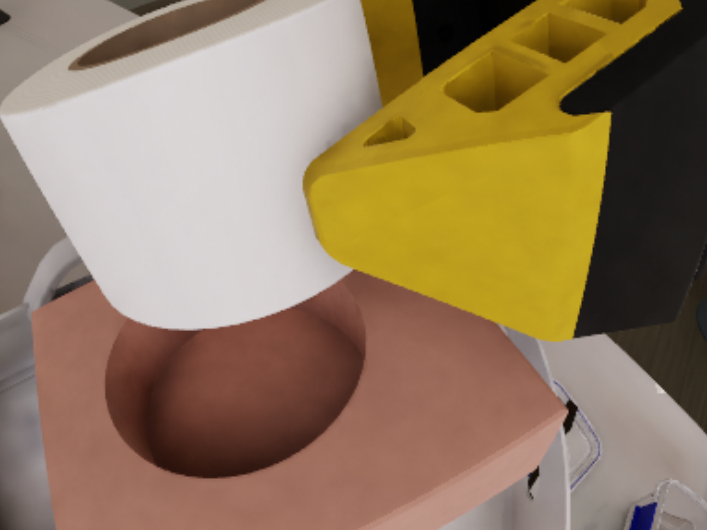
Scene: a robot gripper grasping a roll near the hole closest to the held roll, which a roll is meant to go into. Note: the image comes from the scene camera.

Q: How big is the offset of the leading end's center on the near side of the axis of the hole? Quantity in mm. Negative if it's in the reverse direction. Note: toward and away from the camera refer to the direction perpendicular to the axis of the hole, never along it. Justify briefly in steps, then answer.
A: Leading end at [241, 216], hole at [227, 348]
Gap along the axis ≈ 28.1 mm
Pushed straight in, it lands at [271, 303]
Its miss has a component of 24.3 px to the far side
Scale that way ≈ 3.16 px/mm
Offset = 24.3 / 3.16 = 7.7 mm
Answer: -7.7

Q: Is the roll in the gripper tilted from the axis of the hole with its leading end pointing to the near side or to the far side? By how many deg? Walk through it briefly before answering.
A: Leading end at [241, 216]
30 mm back along its center line: [191, 84]
If it were straight, that would be at [195, 89]
The difference has a component of 7.9 px to the far side
At about 2.13 px/mm, that's 7.9 / 2.13 = 3.7 mm
Its back end leans asin(3.7 / 30) = 7° that way, so its leading end points to the near side
Answer: 7° to the near side

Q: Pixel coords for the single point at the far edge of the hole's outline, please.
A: [196, 263]

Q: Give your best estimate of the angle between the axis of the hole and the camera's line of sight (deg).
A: 40

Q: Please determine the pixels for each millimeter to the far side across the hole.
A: 3.3

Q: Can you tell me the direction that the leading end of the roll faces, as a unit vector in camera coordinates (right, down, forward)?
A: [0.28, 0.69, 0.67]

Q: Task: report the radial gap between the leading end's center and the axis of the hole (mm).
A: 16.0
